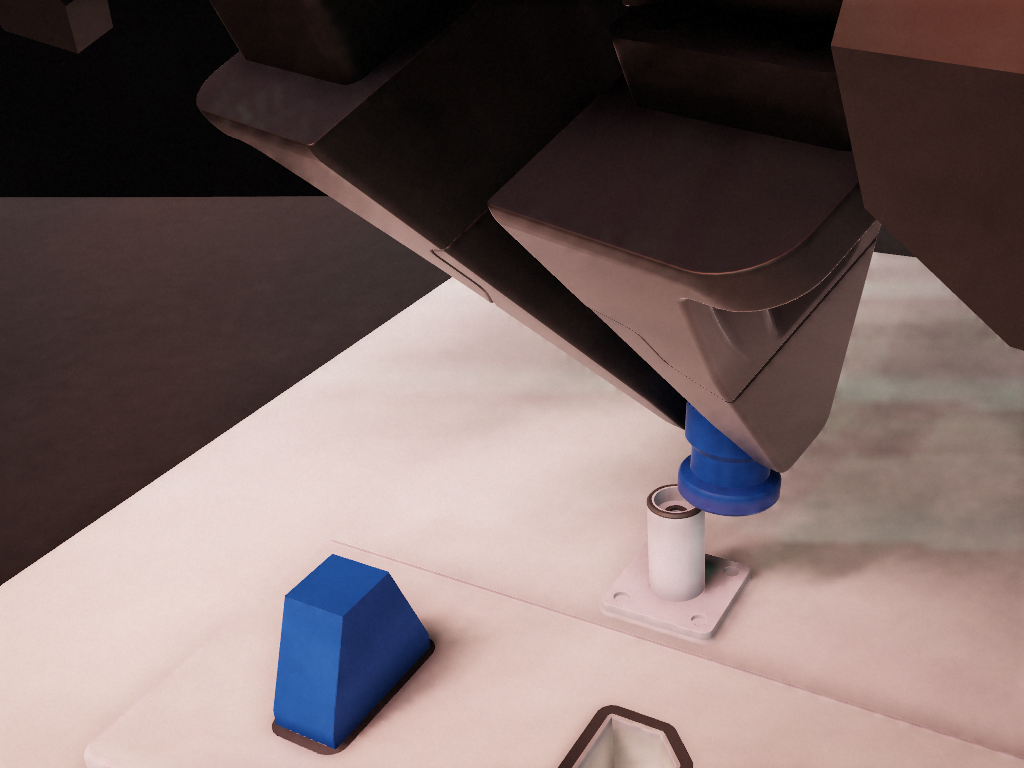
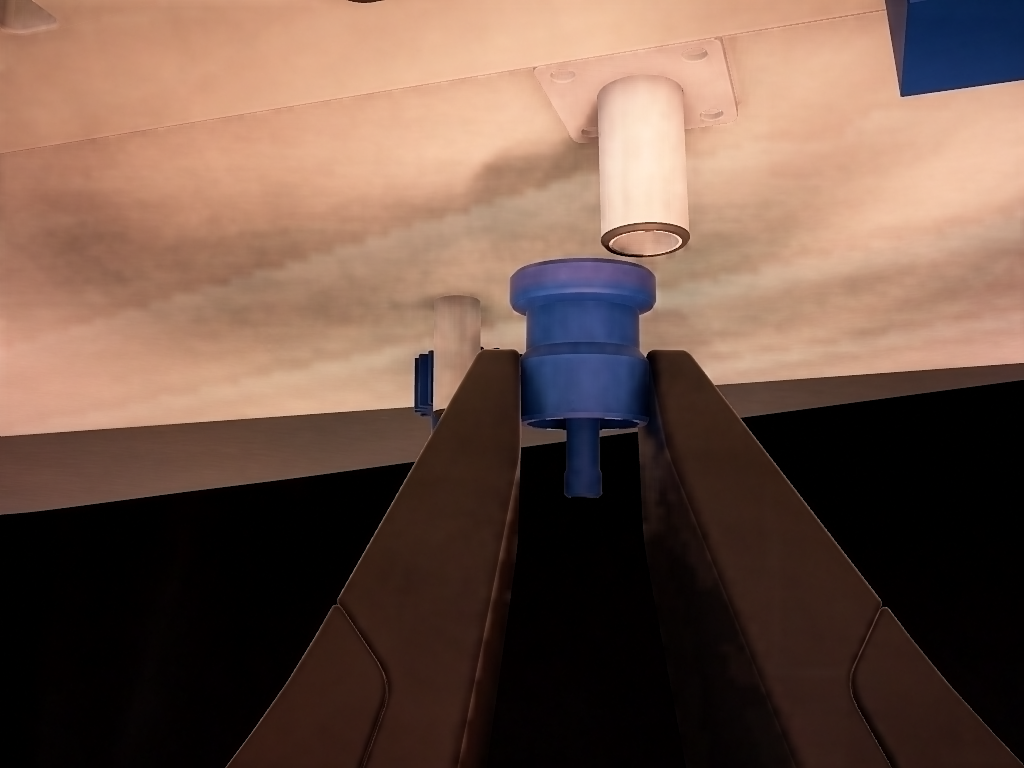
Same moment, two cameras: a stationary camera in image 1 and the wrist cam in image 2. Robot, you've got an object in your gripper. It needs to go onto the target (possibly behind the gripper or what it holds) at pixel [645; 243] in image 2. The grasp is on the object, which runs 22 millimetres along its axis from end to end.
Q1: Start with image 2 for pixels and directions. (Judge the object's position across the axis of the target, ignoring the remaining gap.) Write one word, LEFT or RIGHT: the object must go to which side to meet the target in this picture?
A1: RIGHT

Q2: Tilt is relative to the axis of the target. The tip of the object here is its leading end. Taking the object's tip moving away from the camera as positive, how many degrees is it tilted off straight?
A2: -5°

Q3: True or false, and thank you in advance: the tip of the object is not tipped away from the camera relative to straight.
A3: True

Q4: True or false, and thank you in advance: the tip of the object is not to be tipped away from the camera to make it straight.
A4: False

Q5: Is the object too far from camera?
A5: Yes

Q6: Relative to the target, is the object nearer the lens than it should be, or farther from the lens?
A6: Farther
